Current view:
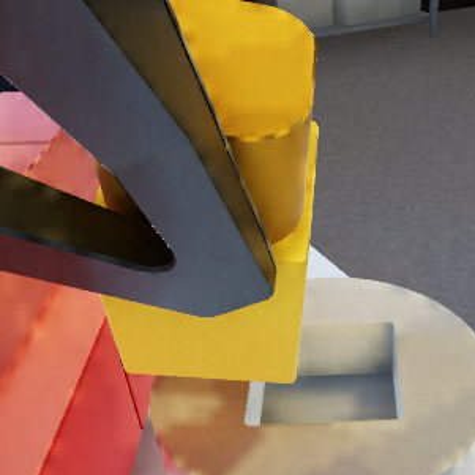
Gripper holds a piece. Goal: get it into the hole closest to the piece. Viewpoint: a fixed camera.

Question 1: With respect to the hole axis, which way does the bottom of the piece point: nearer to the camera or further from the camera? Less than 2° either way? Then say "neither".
further

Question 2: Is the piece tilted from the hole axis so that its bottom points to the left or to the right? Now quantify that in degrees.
left, 5°

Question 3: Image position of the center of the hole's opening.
(326, 368)

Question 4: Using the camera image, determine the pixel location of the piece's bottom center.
(222, 310)

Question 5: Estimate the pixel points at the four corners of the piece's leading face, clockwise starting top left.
(156, 242), (305, 256), (295, 385), (123, 373)

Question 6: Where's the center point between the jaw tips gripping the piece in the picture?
(249, 211)

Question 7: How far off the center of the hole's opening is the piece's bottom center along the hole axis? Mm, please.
17.3 mm

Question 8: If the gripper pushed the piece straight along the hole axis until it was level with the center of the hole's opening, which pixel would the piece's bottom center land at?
(233, 375)
